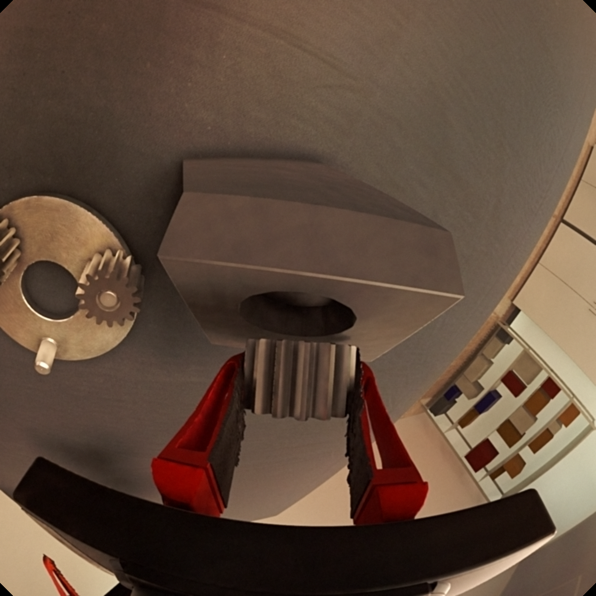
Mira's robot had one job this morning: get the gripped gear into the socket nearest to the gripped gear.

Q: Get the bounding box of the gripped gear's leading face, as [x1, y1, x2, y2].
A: [246, 338, 356, 347]

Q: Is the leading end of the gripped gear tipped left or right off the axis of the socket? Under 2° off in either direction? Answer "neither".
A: neither

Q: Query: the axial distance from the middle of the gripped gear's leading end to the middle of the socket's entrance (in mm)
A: 9.3 mm

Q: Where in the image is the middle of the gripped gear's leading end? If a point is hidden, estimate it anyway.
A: [300, 343]

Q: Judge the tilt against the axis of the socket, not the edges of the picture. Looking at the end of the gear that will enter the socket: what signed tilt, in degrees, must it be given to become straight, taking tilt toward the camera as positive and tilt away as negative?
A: -13°

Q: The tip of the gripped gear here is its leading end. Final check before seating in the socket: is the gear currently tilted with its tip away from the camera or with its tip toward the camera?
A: It is tilted with its tip 13° toward the camera.

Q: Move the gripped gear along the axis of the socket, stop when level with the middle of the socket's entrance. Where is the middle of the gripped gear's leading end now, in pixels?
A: [302, 321]

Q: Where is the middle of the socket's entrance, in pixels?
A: [296, 318]

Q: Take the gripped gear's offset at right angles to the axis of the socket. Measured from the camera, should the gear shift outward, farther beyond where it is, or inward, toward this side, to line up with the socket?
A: Inward

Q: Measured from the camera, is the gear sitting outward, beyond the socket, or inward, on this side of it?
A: Outward

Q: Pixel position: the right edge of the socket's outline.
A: [355, 323]

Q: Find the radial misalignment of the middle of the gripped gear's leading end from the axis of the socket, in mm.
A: 4.0 mm
